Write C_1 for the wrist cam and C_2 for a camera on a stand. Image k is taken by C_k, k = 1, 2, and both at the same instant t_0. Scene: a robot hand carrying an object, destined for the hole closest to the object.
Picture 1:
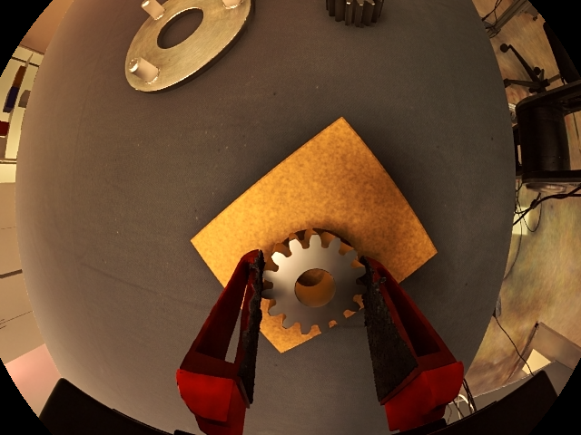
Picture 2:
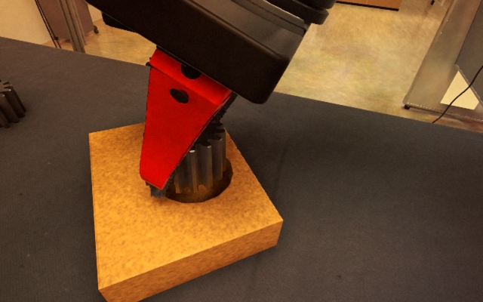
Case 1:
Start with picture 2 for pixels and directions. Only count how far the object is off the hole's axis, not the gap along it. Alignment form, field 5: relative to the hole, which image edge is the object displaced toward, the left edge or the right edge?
Left edge
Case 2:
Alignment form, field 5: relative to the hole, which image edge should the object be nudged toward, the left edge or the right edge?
Right edge
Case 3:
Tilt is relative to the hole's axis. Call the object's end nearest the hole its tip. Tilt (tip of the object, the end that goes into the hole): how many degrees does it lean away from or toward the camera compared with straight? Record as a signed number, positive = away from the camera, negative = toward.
-10°
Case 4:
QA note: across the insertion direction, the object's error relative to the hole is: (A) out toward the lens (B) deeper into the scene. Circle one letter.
A
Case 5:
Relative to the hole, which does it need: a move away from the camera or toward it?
away
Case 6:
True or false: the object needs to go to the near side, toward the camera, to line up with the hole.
False
